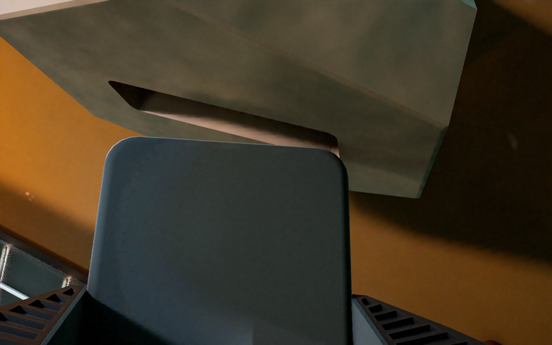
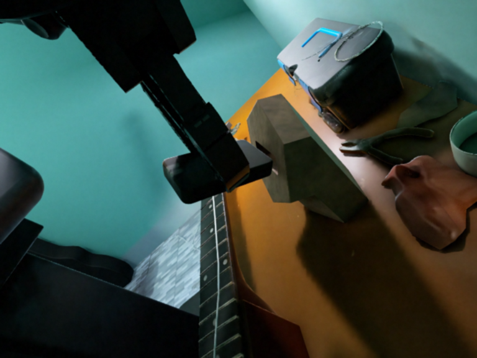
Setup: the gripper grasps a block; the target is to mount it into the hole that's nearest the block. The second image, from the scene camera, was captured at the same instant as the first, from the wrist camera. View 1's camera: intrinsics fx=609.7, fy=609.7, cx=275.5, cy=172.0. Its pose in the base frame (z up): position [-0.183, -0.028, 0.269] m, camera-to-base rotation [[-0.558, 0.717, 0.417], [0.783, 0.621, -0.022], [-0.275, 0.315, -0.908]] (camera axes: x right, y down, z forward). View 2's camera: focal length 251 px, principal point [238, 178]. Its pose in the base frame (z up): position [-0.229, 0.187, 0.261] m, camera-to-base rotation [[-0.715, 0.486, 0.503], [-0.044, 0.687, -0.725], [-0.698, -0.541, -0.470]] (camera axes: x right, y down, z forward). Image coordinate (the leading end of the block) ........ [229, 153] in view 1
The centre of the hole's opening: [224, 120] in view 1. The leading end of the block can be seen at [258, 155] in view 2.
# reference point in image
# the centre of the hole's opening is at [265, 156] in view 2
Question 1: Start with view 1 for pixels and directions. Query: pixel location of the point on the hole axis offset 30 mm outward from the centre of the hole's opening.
[191, 221]
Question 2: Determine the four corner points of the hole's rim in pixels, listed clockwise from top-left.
[103, 78], [336, 134], [339, 160], [133, 109]
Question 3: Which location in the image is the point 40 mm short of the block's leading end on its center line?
[221, 303]
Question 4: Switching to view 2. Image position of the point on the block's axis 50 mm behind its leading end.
[220, 166]
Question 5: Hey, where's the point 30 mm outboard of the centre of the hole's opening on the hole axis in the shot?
[242, 163]
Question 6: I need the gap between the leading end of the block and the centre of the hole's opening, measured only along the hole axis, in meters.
0.010 m
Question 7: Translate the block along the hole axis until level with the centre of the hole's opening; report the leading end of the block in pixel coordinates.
[266, 153]
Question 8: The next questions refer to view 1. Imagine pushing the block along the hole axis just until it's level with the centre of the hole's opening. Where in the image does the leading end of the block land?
[240, 117]
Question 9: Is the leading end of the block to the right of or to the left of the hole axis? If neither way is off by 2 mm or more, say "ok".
right
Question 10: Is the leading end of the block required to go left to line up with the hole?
yes
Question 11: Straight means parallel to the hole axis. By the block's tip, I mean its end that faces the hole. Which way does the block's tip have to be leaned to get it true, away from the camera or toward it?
Toward
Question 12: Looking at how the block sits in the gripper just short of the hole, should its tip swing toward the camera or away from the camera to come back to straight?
Its tip should swing 12° toward the camera.
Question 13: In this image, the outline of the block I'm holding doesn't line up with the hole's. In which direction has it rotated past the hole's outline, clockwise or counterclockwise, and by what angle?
Clockwise, 13°.
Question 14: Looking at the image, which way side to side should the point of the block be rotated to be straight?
Right
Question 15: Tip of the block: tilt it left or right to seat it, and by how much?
Right by 14°
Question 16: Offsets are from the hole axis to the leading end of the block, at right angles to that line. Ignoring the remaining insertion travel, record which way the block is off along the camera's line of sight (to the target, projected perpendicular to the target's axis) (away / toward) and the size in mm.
Toward, 8 mm
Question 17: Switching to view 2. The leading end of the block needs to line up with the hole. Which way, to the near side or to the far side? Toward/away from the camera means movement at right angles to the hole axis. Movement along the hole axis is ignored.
far side
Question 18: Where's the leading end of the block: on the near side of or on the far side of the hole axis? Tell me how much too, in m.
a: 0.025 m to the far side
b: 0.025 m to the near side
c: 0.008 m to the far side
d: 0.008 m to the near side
d
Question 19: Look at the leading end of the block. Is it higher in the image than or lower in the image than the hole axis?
higher
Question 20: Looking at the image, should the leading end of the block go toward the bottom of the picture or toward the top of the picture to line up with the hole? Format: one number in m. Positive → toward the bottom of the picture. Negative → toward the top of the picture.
0.004
